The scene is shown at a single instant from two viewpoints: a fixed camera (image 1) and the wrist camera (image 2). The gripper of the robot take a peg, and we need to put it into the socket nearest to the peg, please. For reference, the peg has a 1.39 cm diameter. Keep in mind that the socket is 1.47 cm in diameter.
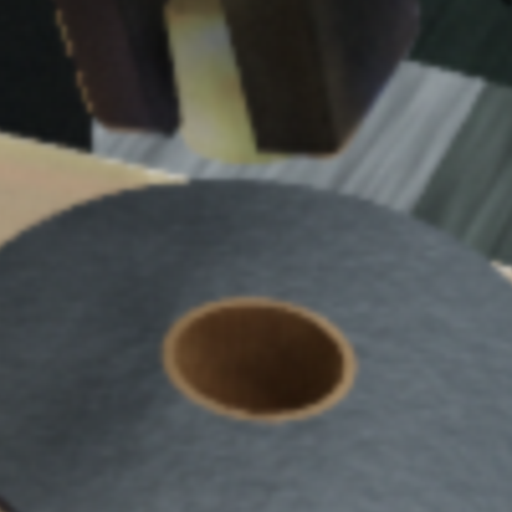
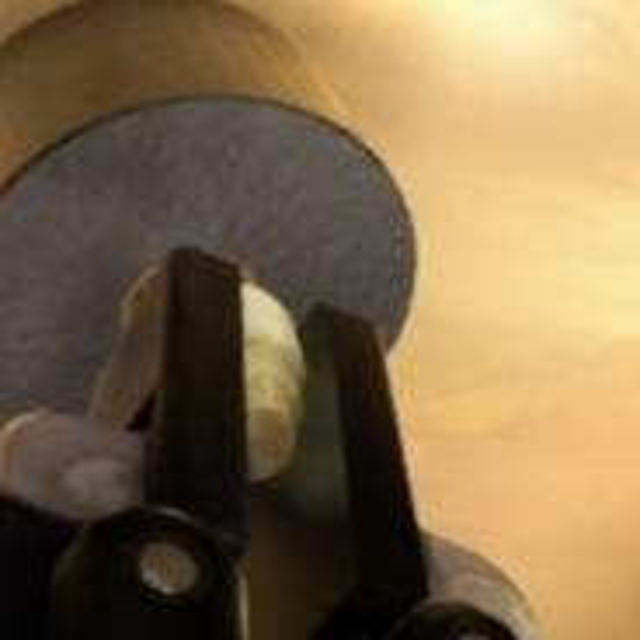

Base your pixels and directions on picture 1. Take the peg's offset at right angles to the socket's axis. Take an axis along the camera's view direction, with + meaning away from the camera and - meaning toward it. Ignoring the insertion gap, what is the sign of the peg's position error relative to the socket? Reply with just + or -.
+
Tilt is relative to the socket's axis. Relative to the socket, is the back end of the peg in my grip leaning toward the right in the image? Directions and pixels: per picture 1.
No
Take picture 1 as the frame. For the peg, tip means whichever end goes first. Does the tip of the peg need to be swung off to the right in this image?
No.
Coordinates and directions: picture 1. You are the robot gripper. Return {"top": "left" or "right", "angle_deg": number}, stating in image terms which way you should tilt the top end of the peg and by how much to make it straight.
{"top": "right", "angle_deg": 10}
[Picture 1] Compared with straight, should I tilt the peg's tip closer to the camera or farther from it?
Farther from the camera.
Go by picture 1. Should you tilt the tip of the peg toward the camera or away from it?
away
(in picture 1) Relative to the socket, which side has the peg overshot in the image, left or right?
Left
